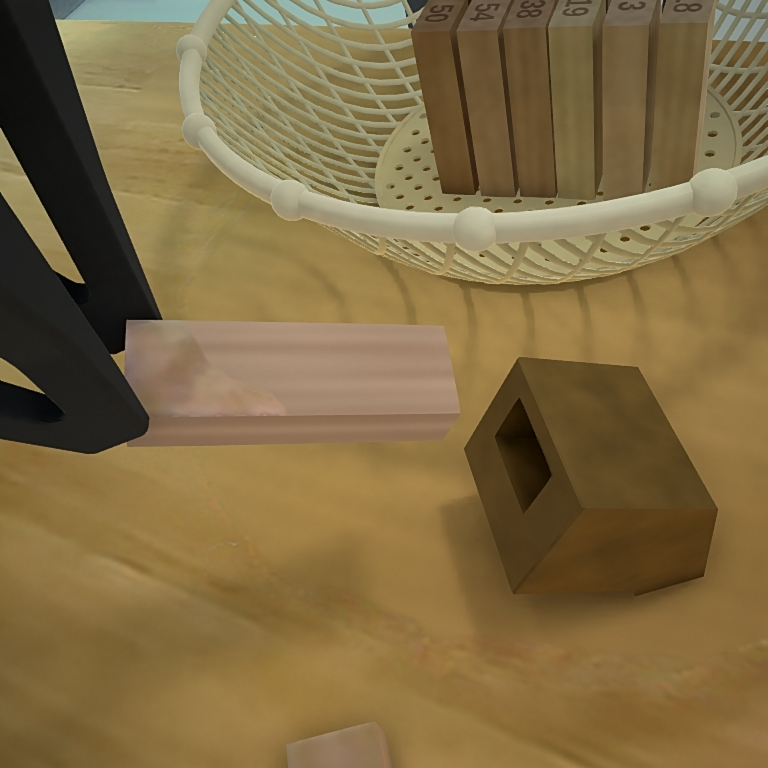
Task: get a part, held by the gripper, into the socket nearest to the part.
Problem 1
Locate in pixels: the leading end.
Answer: (443, 383)
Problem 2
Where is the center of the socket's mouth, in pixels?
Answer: (521, 454)
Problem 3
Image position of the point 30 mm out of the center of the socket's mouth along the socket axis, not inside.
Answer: (402, 450)
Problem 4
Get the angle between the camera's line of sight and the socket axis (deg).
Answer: 59°
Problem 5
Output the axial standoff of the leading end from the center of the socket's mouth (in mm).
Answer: 23 mm
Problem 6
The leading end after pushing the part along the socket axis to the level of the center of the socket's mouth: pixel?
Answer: (534, 389)
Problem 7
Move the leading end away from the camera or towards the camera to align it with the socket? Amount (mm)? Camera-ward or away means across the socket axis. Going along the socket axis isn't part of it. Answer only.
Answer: away, 5 mm
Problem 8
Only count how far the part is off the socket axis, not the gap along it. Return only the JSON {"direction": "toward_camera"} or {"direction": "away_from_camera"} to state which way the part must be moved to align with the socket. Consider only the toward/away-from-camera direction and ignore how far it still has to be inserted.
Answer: {"direction": "away_from_camera"}
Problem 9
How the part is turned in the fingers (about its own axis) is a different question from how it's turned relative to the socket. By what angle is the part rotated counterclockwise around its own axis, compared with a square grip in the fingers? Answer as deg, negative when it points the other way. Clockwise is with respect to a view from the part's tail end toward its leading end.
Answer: -8
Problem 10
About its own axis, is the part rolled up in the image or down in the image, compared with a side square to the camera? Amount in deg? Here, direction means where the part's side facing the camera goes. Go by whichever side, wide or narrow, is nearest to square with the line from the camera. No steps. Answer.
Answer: up, 28°
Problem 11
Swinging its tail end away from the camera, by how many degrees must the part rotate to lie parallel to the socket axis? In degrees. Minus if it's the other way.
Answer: -6
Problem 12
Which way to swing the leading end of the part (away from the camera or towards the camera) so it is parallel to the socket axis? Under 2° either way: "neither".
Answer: away
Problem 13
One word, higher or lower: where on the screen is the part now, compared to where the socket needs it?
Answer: higher
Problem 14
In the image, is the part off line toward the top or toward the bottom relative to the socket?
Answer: Toward the top
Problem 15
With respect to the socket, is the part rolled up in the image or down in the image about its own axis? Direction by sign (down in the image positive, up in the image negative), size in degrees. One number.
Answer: +14
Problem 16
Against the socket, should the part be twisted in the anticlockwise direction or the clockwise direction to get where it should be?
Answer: anticlockwise
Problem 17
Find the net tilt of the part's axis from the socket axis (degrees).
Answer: 7°
